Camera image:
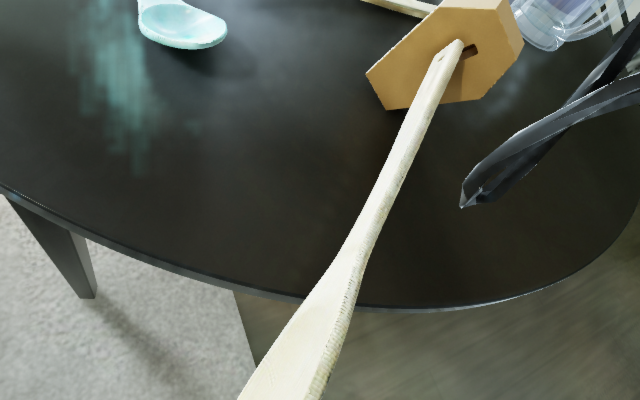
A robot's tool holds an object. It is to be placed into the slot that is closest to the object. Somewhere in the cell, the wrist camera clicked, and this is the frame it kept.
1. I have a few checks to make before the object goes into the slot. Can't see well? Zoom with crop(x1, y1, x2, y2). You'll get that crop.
crop(400, 0, 510, 110)
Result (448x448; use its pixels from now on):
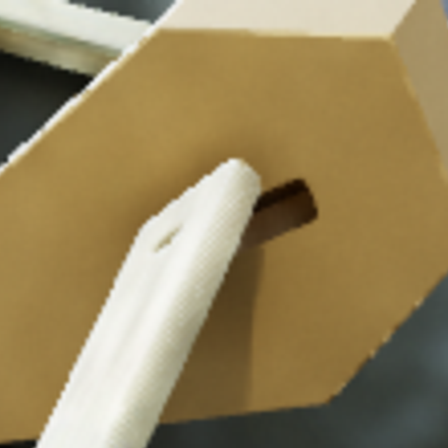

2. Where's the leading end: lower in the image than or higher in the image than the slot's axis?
Higher

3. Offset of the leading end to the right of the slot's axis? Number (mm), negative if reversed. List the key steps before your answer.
Leading end at (202, 201), slot at (246, 225)
Gap along the axis ≈ 3.7 mm
Pushed straight in, it lands at (209, 193)
Its miss has a component of 44.4 px to the left
Scale that way ≈ 5.43 px/mm
Offset = 44.4 / 5.43 = 8.2 mm
=> -8.2

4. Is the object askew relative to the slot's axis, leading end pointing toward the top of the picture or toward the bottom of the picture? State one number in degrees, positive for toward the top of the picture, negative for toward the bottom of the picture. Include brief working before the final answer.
Leading end at (202, 201)
50 mm back along its center line: (121, 363)
If it were straight, that would be at (109, 322)
The difference has a component of 37.1 px toward the bottom of the picture
At about 5.54 px/mm, that's 37.1 / 5.54 = 6.7 mm
Its tail end leans asin(6.7 / 50) = 8° that way, so its leading end points toward the top of the picture
=> +8

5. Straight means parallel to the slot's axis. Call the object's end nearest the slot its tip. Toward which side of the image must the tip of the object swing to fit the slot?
Right

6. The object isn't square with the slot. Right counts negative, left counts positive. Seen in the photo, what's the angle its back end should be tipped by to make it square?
4°

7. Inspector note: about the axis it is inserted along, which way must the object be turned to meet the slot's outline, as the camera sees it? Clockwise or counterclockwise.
clockwise
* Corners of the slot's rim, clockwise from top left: (174, 233), (303, 174), (322, 217), (193, 273)
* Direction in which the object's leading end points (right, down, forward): [0.45, -0.75, 0.49]
